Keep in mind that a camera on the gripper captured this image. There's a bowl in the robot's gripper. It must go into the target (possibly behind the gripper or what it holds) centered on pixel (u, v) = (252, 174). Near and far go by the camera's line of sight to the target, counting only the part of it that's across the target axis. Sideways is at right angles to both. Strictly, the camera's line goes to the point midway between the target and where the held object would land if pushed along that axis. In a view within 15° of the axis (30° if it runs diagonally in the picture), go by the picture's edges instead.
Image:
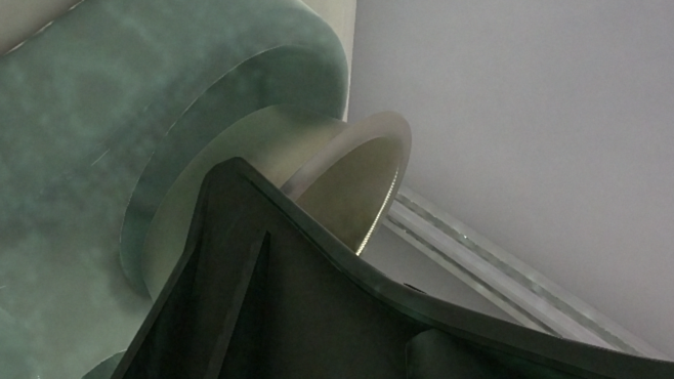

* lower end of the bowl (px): [238, 197]
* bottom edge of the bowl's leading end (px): [161, 291]
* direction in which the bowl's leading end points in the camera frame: [-0.74, -0.47, 0.49]
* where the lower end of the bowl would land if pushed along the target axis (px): [234, 194]
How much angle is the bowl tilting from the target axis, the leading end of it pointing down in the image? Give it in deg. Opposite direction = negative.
-1
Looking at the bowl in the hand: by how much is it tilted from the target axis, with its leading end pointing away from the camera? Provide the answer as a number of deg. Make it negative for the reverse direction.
-1
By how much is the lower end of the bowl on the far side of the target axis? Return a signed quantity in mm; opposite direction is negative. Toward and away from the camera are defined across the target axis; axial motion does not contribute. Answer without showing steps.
-0.9
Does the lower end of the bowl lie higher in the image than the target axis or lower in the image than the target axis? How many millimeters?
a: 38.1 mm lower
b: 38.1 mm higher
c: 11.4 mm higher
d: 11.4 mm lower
d
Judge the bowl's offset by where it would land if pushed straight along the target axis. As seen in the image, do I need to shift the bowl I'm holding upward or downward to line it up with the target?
upward
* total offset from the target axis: 11.4 mm
